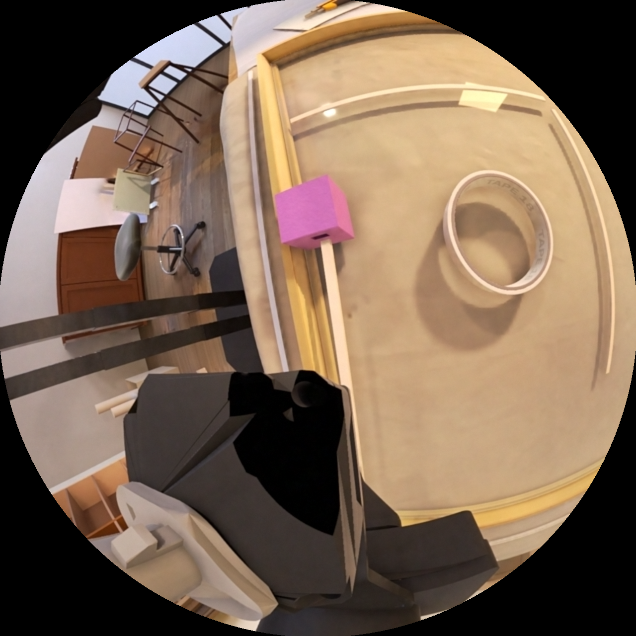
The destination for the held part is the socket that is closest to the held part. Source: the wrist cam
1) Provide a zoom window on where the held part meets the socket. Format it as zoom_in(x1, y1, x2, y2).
zoom_in(280, 220, 380, 320)
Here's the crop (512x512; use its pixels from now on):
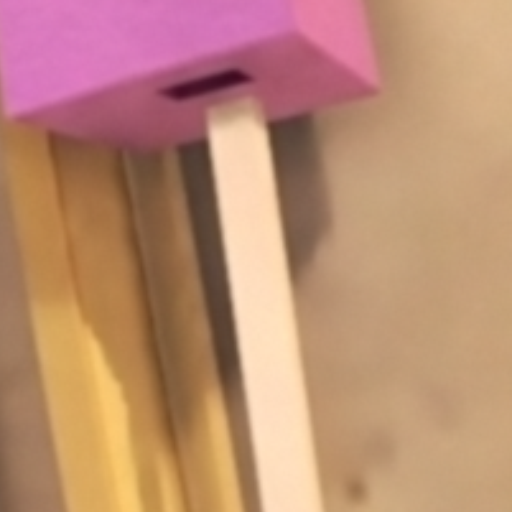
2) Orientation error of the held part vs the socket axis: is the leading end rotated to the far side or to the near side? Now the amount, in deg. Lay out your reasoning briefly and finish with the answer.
If it were straight, the held part would be seen about 76° from end-on
It's seen about 70° from end-on
Its tail end leans 76 - 70 = 6° to the near side, so its leading end points to the far side
So: far side, 6 degrees
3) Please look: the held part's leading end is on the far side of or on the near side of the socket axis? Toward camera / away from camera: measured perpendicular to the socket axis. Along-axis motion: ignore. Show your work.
Leading end at (233, 105), socket at (205, 85)
Gap along the axis ≈ 4.2 mm
Pushed straight in, it lands at (227, 70)
Its miss has a component of 10.8 px to the near side
Scale that way ≈ 2.27 px/mm
Offset = 10.8 / 2.27 = 4.8 mm
So: near side
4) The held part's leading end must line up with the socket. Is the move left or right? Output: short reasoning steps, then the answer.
Leading end at (233, 105), socket at (205, 85)
Gap along the axis ≈ 4.2 mm
Pushed straight in, it lands at (227, 70)
Its miss has a component of 24.0 px right
Scale that way ≈ 8.53 px/mm
Offset = 24.0 / 8.53 = 2.8 mm
So: left
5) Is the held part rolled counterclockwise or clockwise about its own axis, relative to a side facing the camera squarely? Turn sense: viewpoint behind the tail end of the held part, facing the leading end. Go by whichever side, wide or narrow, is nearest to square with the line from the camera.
counterclockwise
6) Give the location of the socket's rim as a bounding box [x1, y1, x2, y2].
[152, 68, 257, 101]
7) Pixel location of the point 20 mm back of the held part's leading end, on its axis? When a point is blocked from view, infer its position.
(264, 270)
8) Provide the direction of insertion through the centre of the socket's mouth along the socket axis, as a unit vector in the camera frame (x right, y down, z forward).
[-0.17, -0.98, -0.09]
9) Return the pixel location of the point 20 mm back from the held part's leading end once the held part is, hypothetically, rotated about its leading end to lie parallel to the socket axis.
(263, 273)
